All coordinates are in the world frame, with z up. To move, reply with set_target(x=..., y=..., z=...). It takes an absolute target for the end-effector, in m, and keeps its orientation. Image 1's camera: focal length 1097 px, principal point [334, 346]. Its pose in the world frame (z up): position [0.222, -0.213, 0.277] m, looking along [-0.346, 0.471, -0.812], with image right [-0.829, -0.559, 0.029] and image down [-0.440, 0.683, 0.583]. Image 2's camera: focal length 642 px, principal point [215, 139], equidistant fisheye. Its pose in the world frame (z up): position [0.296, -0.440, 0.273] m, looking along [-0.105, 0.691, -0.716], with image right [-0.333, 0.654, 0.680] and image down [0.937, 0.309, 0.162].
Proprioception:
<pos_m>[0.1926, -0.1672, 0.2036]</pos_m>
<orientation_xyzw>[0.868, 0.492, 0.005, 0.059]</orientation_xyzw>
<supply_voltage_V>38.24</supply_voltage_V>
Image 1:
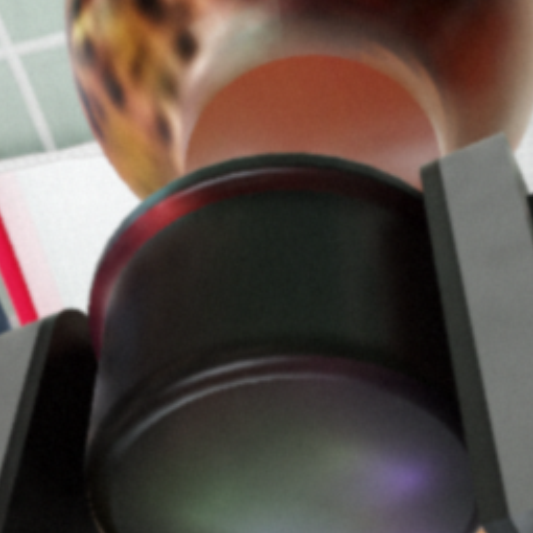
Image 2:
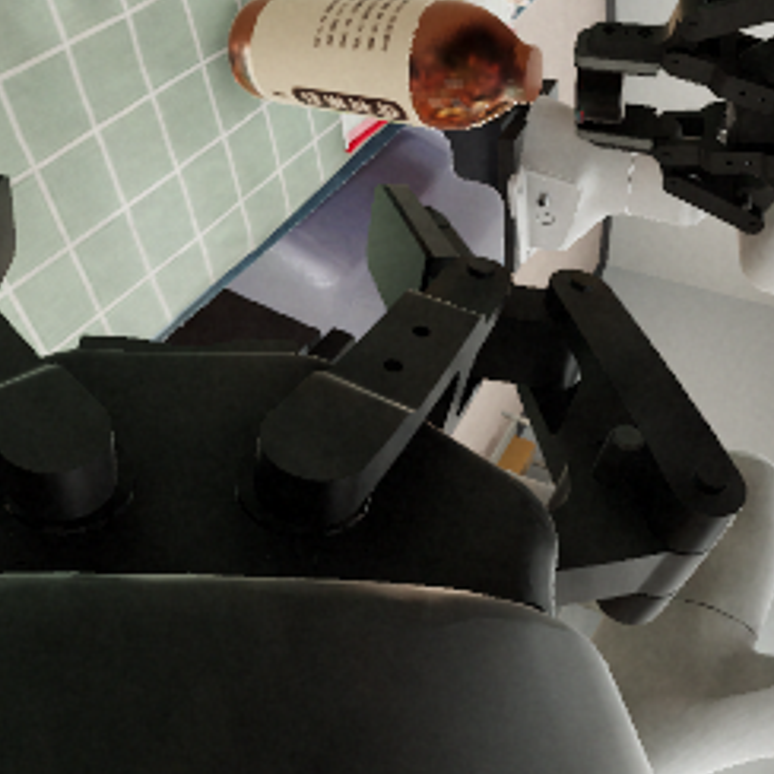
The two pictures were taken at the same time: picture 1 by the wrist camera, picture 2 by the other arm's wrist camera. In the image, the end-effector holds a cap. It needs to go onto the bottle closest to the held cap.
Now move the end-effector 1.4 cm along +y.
set_target(x=0.1926, y=-0.1532, z=0.2036)
